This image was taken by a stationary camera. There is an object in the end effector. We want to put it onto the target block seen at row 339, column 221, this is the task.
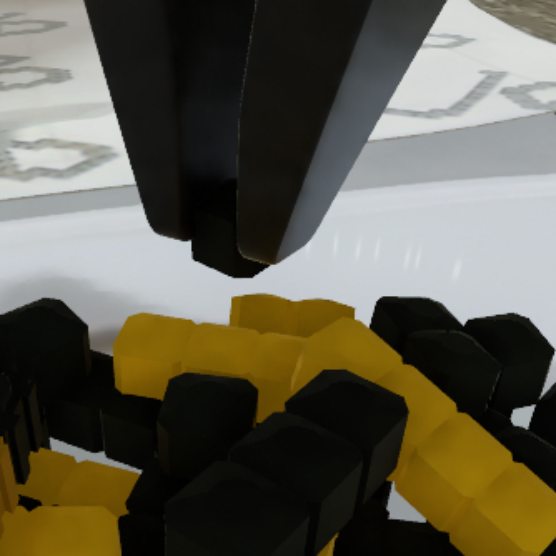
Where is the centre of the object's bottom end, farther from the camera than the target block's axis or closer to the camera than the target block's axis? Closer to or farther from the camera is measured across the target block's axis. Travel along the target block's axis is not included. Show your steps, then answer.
Bottom at (239, 252), target block at (221, 339)
Gap along the axis ≈ 3.5 mm
Pushed straight on, it lands at (238, 279)
Its miss has a component of 60.0 px farther from the camera
Scale that way ≈ 5.6 px/mm
Offset = 60.0 / 5.6 = 10.7 mm
Final answer: farther
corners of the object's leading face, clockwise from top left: (183, 255), (235, 225), (294, 249), (244, 283)
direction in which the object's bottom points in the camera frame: [-0.04, 0.79, 0.61]
